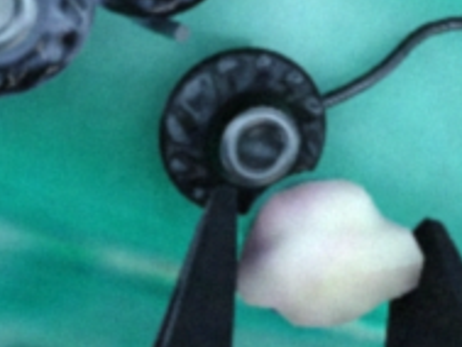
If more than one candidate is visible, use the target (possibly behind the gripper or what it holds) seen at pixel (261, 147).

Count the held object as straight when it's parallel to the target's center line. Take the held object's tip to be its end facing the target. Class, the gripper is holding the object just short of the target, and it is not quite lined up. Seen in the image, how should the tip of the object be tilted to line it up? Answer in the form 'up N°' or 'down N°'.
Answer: down 3°
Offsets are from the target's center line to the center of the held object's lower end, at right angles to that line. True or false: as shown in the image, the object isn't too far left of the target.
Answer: False
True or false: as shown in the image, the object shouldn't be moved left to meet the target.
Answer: True
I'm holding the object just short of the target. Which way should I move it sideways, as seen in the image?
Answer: Right.
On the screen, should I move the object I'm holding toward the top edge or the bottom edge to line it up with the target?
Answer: top
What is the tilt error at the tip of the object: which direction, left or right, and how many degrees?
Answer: Right, 12°
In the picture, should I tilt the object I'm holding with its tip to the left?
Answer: Yes
